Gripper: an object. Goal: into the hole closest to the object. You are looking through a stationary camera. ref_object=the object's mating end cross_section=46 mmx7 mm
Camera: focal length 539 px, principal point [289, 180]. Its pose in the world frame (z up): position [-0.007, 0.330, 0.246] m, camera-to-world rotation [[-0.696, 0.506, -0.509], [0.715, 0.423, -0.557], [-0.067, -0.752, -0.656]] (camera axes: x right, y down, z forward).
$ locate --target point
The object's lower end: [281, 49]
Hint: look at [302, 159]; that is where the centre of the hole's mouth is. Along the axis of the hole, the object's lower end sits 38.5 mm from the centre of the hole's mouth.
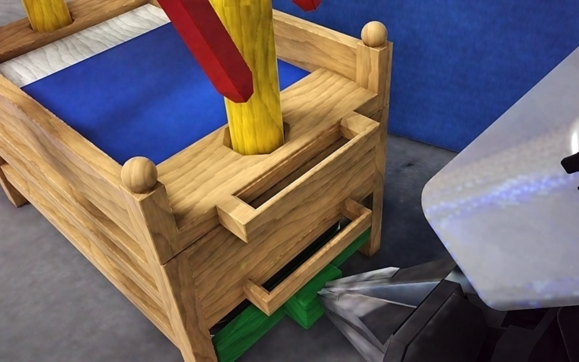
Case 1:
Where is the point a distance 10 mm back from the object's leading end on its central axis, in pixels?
[264, 17]
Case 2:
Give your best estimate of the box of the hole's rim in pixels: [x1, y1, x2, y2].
[237, 121, 360, 204]
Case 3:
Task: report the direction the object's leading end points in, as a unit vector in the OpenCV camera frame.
[0.44, 0.68, 0.59]
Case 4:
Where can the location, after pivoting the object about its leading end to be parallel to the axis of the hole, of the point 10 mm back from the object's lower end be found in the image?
[278, 13]
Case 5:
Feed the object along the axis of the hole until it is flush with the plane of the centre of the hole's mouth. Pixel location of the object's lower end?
[291, 162]
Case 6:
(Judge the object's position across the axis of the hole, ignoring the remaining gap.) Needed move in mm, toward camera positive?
-1.1 mm
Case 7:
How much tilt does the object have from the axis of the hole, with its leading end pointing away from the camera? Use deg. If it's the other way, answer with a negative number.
-0.9
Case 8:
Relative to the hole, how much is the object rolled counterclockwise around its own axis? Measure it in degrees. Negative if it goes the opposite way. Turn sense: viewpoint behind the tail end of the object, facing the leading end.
13.9
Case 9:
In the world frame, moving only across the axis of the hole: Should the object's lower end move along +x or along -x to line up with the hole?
-x
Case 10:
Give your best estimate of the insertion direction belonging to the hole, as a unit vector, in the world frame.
[0.00, 0.00, -1.00]
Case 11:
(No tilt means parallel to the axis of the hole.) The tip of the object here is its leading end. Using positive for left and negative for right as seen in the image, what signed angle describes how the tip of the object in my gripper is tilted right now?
-22.1°
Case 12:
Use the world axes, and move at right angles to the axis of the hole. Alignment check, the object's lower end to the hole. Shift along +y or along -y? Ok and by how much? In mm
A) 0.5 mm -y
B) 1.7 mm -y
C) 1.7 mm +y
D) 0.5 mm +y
C
